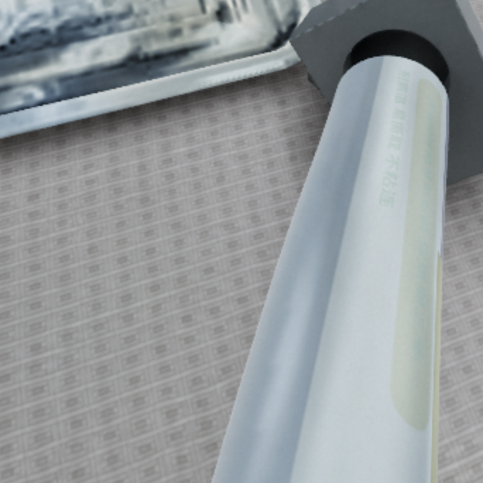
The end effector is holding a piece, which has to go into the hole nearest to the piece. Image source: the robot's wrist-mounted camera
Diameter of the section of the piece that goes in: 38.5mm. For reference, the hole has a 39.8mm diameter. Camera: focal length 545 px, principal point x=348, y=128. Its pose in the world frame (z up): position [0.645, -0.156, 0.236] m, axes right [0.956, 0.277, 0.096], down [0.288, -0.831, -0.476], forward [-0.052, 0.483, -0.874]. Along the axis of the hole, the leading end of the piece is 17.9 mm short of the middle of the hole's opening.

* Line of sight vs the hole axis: 25°

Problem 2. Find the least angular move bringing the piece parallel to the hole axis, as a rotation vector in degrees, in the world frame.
[-7, -1, -2]
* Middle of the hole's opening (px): x=395, y=81
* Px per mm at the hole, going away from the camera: 2.5

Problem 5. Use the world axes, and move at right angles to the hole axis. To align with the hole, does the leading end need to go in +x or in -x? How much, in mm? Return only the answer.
-x, 0.2 mm

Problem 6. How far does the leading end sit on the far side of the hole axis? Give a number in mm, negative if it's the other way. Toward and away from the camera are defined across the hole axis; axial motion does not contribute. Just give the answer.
-0.1
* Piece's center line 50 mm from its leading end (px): x=375, y=206
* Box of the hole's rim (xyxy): [342, 29, 450, 127]

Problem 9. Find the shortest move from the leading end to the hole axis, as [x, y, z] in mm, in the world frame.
[-0.2, 0.0, -0.1]
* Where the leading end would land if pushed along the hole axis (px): x=396, y=81
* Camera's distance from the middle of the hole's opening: 20.3 cm
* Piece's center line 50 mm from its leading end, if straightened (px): x=373, y=188

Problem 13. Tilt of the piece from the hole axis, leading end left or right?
Left

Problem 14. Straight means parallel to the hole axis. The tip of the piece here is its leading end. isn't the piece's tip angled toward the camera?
yes
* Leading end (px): x=391, y=102
